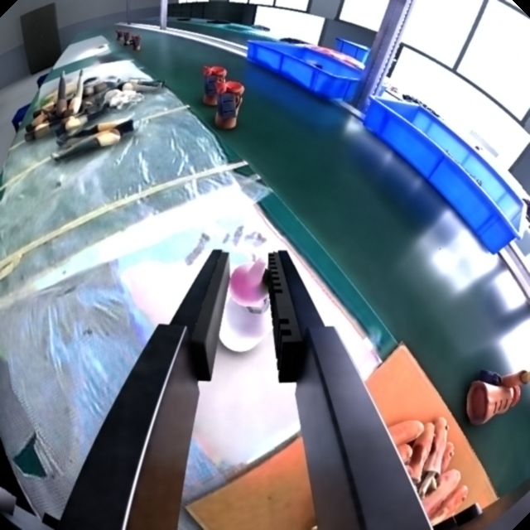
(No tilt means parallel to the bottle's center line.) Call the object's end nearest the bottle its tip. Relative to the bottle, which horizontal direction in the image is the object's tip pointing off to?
Left
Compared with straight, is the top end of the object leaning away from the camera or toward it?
Toward
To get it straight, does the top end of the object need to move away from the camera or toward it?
Away
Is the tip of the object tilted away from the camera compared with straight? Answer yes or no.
yes
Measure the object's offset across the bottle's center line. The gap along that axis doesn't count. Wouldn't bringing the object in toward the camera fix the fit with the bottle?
No
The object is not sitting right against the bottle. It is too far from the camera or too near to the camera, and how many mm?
Too near to the camera, by 10.8 mm.
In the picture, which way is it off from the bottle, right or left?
left
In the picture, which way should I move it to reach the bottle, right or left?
right
